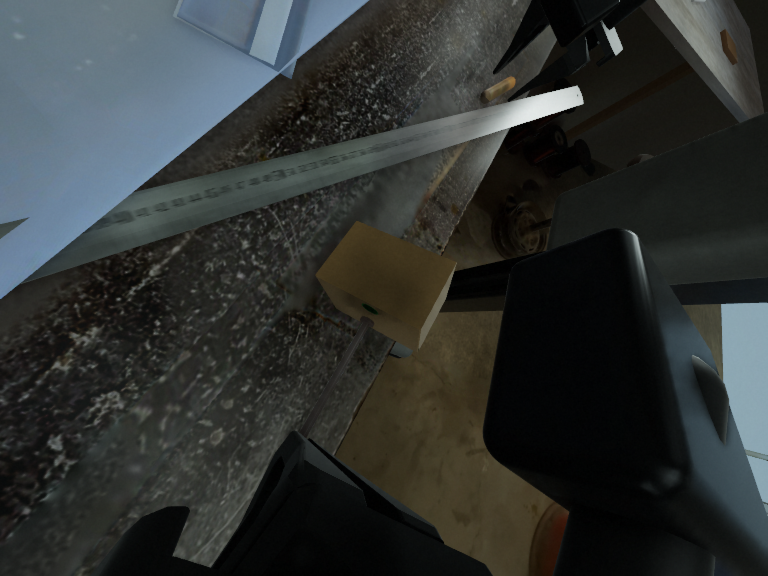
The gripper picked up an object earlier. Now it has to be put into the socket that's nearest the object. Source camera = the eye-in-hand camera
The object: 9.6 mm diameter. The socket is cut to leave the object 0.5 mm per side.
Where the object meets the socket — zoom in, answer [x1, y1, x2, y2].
[310, 290, 410, 390]
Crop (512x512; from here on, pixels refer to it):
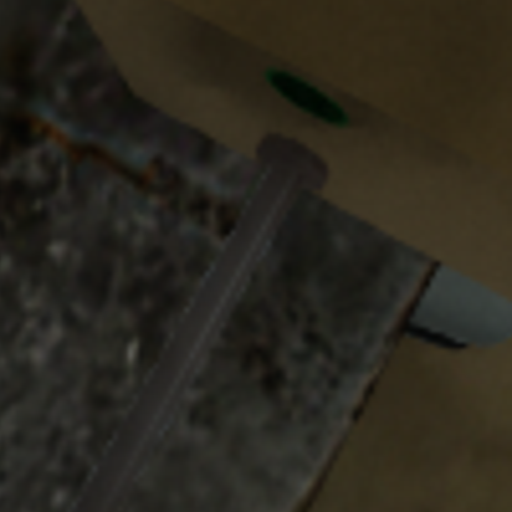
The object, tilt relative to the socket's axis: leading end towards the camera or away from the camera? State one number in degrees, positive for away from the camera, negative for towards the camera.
9
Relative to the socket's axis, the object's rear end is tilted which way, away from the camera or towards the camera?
Towards
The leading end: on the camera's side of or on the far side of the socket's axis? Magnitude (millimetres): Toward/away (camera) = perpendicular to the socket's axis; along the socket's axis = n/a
Hard to tell from this view: somewhere between 1.0 mm to the camera's side and 10.0 mm to the far side. A closer look or another angle would help.
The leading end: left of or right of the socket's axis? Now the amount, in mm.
Right, 2.7 mm
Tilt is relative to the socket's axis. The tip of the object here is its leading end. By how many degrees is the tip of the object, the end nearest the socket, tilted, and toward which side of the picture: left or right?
2° to the left
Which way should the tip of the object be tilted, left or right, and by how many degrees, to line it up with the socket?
Right, 2 degrees
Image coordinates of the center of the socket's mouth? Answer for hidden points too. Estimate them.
[306, 97]
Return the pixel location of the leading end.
[299, 150]
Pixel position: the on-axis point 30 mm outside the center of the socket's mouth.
[169, 313]
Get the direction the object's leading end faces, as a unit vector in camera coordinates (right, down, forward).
[0.43, -0.76, 0.49]
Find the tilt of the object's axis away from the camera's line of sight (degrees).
68 degrees
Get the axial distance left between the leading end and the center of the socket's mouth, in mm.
5.2 mm
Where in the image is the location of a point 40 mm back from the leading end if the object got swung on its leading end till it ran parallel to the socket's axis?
[113, 446]
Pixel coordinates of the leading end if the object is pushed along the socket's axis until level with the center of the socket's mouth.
[321, 115]
